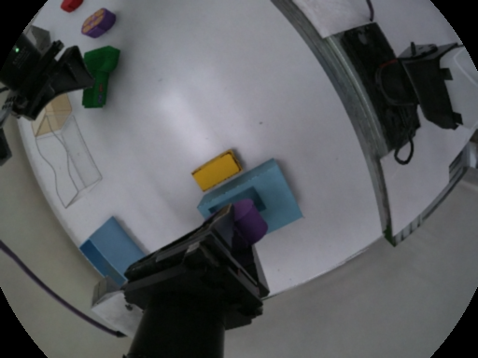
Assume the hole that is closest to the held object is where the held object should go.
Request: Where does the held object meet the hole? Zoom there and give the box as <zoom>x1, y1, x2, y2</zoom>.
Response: <zoom>170, 150, 280, 260</zoom>
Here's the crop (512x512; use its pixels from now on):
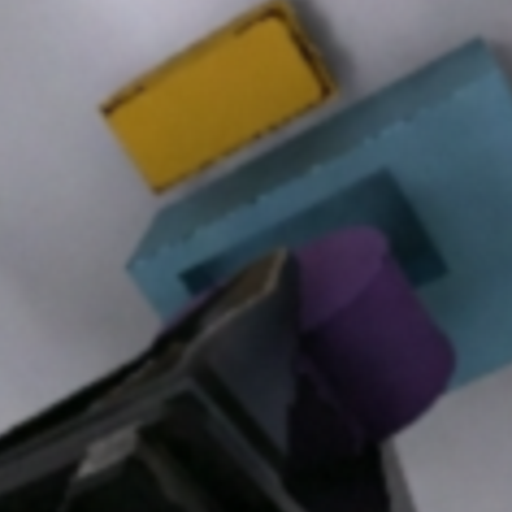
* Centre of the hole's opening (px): x=311, y=274
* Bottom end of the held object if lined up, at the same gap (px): x=304, y=328
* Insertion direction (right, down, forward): [0.05, -0.32, 0.95]
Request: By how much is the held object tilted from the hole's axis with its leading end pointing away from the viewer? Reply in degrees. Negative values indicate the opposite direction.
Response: -6
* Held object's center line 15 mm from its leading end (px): x=299, y=344
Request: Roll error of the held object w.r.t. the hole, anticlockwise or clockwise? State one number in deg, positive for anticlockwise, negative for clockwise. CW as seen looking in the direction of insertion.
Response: 0
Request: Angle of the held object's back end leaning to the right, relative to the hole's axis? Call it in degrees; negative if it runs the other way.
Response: -5
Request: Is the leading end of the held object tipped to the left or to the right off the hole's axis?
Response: Right
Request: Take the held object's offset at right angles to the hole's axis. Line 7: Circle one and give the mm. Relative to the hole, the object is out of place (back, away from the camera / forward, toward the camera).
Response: Forward, toward the camera, 6 mm
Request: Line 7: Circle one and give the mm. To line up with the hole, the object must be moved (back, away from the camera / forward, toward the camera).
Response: Back, away from the camera, 6 mm
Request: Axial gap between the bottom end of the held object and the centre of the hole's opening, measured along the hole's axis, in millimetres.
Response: Unclear at this size: roughly 9 to 33 mm. A closer look would settle it.
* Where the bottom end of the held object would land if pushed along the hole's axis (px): x=317, y=254
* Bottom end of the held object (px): x=310, y=306
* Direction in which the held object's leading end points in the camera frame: [0.15, -0.40, 0.90]
